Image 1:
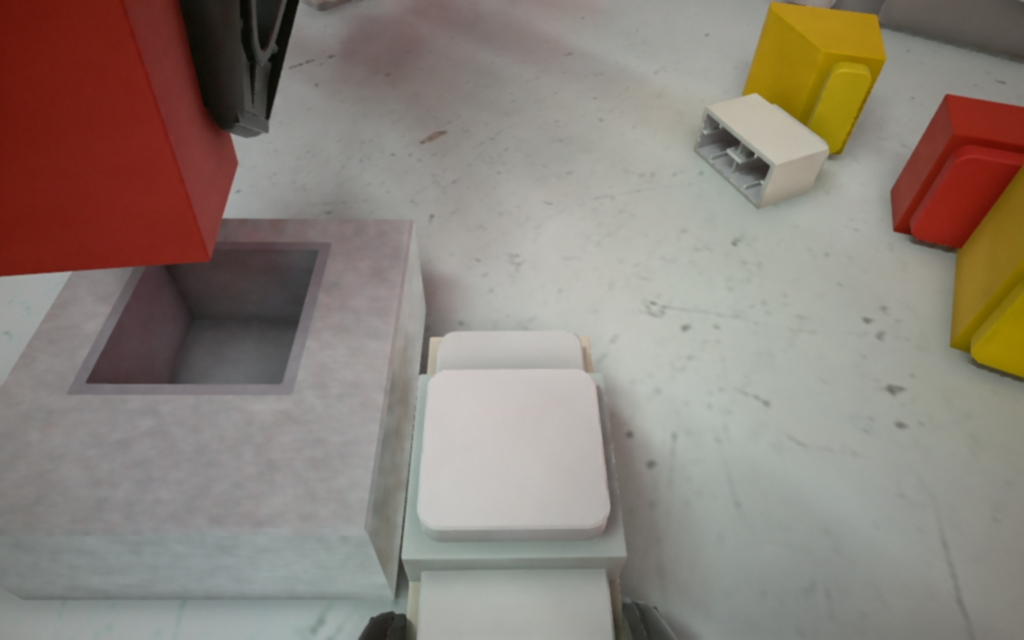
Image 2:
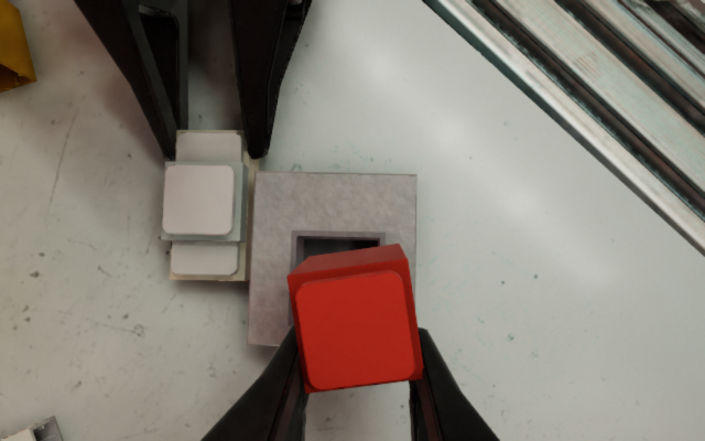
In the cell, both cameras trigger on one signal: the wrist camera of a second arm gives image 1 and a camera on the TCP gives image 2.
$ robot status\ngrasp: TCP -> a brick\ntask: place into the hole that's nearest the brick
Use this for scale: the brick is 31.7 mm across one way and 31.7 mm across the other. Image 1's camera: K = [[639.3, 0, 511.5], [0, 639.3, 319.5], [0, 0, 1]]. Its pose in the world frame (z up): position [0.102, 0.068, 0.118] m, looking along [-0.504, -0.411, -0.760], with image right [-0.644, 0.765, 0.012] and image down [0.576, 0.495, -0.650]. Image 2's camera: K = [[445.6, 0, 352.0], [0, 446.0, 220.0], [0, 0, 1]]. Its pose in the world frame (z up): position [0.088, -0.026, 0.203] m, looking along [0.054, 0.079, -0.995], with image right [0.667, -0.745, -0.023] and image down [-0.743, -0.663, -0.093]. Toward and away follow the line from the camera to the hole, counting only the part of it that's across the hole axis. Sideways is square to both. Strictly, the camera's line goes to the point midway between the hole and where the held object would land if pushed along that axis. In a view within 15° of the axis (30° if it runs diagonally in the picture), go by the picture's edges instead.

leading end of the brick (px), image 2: (360, 295)
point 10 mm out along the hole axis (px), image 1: (192, 272)
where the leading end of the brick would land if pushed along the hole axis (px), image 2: (360, 291)
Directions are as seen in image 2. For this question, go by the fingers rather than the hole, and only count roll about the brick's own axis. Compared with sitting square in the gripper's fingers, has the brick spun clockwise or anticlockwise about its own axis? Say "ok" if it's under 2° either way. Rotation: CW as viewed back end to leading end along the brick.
anticlockwise
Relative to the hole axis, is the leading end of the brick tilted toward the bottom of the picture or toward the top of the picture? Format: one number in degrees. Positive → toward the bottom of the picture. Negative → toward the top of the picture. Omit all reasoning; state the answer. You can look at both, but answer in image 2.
-8
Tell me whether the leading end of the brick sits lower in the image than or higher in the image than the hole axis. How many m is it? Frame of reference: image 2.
0.0049 m lower
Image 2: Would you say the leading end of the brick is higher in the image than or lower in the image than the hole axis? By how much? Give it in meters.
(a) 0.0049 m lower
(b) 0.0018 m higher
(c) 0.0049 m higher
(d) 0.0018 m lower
a
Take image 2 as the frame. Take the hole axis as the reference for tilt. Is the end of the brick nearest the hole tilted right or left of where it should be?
right
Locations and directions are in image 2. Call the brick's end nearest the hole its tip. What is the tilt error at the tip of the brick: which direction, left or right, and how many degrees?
Right, 2°
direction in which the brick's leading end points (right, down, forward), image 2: [0.05, -0.05, 1.00]
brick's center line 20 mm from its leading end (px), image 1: (75, 94)
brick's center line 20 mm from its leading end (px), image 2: (358, 309)
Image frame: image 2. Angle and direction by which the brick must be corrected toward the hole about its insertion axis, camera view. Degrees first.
10° clockwise
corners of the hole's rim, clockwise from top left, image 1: (154, 248), (319, 249), (281, 384), (84, 383)
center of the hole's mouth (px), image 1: (212, 310)
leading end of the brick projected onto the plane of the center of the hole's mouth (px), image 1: (170, 291)
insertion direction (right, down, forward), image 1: [-0.01, 0.65, 0.76]
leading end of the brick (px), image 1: (125, 213)
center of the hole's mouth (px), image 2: (337, 278)
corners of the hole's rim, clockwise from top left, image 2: (296, 235), (380, 237), (378, 322), (293, 320)
